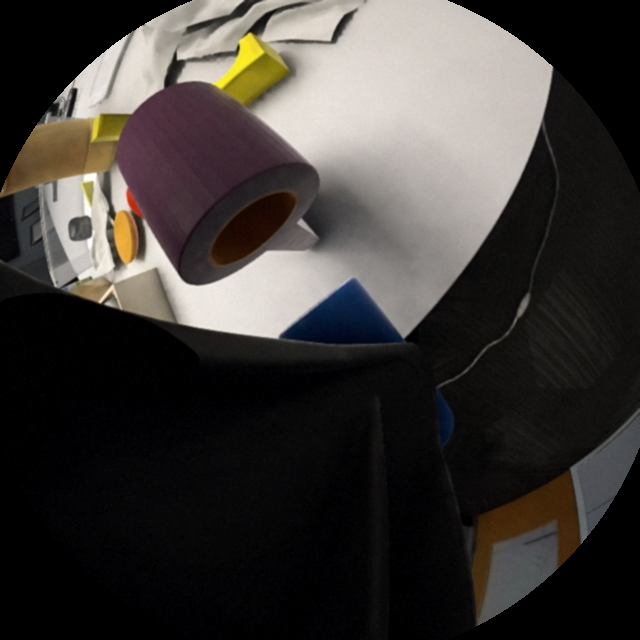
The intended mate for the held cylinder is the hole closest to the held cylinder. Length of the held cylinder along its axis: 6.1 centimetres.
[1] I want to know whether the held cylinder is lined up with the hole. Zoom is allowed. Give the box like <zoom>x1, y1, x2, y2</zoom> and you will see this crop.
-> <zoom>150, 110, 440, 400</zoom>
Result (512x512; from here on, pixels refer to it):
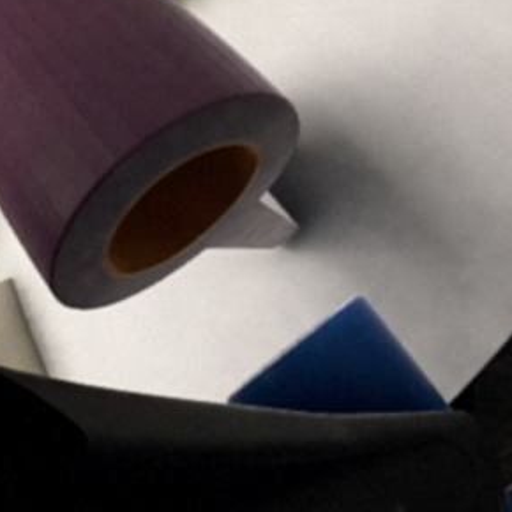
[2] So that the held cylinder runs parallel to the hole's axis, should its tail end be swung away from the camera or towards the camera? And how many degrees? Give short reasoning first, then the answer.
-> If it were straight, the held cylinder would be seen about 91° from end-on
It's seen about 92° from end-on
Its tail end leans 92 - 91 = 1° away from the camera, so its leading end points towards the camera
So: towards, 1°
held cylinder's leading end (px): [290, 345]
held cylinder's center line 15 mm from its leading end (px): [344, 412]
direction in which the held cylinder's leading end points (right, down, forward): [-0.63, -0.77, -0.09]
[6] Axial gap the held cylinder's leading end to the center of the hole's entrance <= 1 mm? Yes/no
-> no
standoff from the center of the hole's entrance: 28.7 mm
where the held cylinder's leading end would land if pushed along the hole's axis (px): [187, 219]
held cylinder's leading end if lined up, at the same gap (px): [291, 344]
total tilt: 1°
